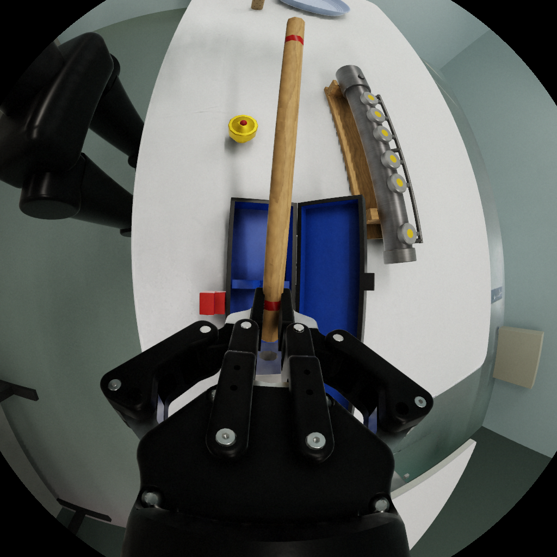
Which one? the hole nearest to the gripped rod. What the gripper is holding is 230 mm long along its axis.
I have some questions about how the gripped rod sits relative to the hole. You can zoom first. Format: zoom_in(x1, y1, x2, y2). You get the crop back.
zoom_in(220, 280, 330, 390)
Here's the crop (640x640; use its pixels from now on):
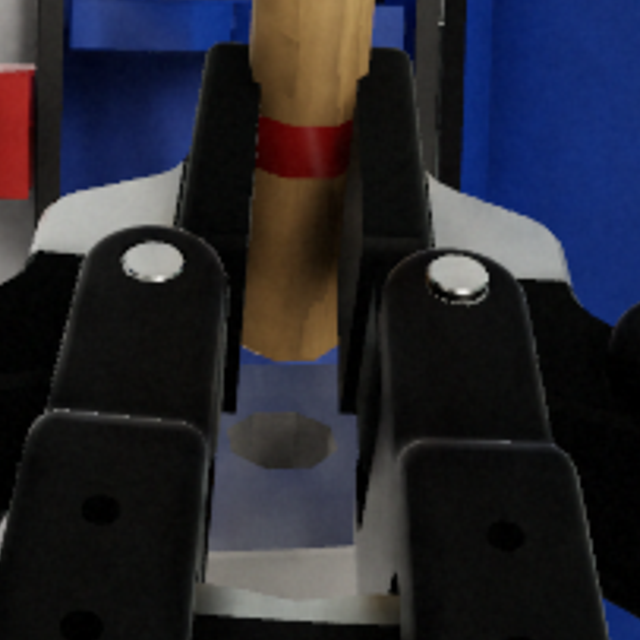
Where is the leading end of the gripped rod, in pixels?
(287, 337)
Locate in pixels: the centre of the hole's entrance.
(282, 439)
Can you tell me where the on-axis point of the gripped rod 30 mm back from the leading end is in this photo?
(305, 95)
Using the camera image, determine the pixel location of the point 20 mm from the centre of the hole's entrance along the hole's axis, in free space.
(290, 296)
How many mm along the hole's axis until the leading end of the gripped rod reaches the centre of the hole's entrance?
16.8 mm
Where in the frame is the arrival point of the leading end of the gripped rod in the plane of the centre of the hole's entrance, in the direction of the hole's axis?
(280, 457)
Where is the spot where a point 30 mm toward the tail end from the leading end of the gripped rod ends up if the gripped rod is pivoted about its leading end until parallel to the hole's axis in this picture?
(302, 89)
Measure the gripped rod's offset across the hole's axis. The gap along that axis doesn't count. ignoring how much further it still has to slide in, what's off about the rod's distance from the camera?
it's too close
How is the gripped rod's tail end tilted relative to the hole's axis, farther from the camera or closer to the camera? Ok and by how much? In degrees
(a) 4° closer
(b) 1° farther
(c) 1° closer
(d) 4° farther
a
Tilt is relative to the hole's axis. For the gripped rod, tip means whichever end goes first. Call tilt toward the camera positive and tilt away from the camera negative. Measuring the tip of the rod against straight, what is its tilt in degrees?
-4°
